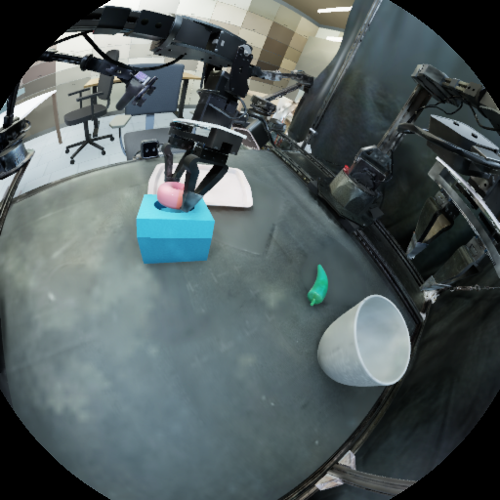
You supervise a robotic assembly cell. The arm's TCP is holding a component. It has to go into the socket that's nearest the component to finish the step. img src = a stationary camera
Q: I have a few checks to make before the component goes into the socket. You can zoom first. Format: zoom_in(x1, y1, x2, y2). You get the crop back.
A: zoom_in(130, 150, 230, 250)
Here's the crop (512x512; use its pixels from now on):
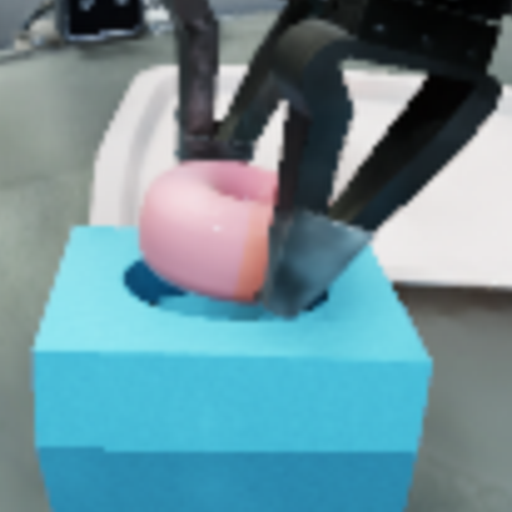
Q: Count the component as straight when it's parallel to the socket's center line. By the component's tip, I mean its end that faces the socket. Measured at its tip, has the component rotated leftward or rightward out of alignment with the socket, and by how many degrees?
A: Leftward, 6°
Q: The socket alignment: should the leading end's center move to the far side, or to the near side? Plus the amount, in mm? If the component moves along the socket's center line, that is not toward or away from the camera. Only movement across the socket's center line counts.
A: Hard to tell from this view: probably between 13.0 mm to the near side and 5.0 mm to the far side. I'd look again from closer, or from another side.
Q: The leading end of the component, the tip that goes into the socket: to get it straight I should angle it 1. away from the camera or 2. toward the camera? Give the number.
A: 2
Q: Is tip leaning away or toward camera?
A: away
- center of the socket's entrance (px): (226, 280)
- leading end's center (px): (230, 271)
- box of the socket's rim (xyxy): [122, 247, 330, 320]
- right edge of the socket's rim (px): (330, 288)
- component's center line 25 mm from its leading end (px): (247, 190)
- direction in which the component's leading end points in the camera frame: [-0.34, 0.81, 0.48]
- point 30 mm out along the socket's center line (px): (237, 180)
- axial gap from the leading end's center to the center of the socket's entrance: 3.0 mm
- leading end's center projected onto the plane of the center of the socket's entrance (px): (229, 281)
